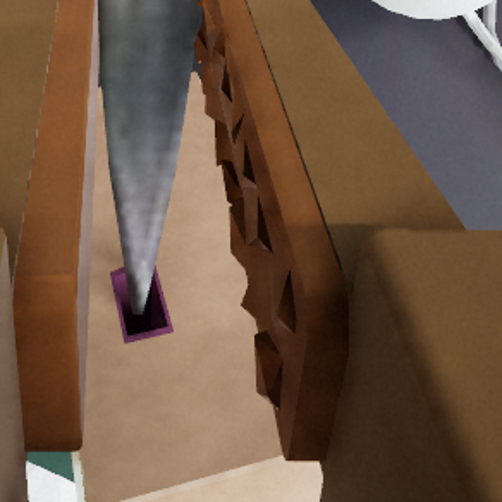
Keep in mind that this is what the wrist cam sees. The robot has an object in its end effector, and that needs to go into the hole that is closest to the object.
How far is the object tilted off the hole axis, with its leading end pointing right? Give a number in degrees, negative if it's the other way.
-1
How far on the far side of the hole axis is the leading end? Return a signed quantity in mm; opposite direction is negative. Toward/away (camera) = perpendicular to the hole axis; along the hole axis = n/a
1
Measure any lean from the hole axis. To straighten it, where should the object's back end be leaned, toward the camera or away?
It should be leaned away from the camera.
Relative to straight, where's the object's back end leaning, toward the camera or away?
It's leaning toward the camera.
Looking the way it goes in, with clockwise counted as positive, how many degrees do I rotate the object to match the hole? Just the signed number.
-13
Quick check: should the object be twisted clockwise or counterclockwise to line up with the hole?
counterclockwise
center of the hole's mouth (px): (140, 299)
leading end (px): (137, 288)
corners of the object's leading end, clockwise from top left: (131, 264), (142, 264), (143, 314), (131, 314)
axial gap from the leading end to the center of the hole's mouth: 2 mm
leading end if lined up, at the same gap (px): (140, 292)
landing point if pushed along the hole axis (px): (137, 296)
